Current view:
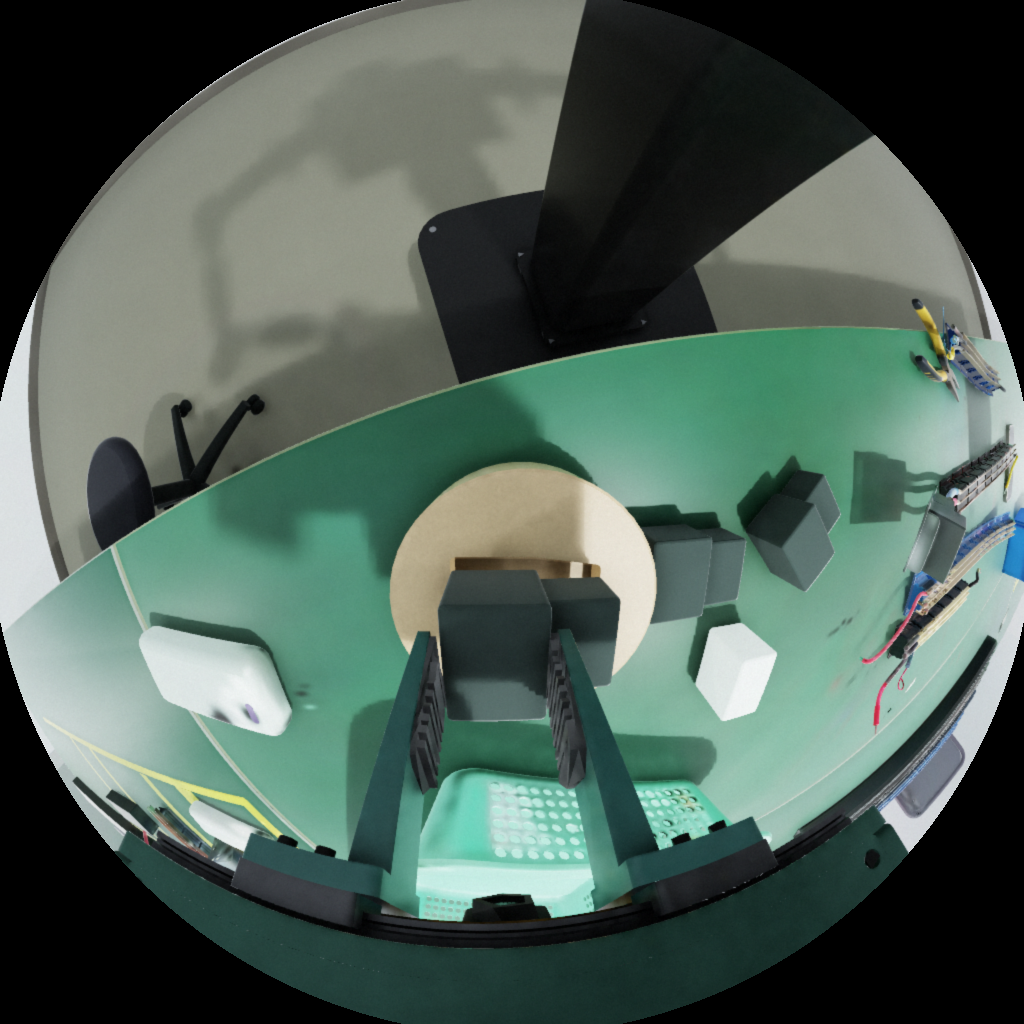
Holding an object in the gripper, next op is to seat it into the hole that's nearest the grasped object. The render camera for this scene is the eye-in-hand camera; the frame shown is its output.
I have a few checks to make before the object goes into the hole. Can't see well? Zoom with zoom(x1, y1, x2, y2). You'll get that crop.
zoom(380, 470, 630, 720)
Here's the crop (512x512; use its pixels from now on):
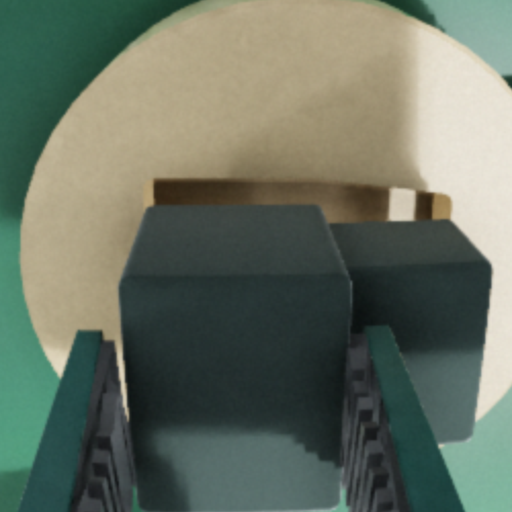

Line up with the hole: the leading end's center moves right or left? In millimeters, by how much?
right, 0.4 mm

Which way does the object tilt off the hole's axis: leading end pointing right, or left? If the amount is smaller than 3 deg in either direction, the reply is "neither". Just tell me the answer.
neither

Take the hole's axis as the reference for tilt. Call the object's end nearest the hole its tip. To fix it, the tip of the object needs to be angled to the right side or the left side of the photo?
It needs to be angled to the right side.

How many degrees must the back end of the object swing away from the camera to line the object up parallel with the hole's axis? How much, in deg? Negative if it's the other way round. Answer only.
3.7

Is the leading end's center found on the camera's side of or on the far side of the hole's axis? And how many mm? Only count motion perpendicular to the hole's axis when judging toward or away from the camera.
camera's side, 0.2 mm
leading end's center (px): (301, 308)
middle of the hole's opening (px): (299, 284)
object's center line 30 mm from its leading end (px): (317, 382)
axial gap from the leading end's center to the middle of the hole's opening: 11.0 mm
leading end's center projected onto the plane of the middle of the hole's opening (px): (297, 284)
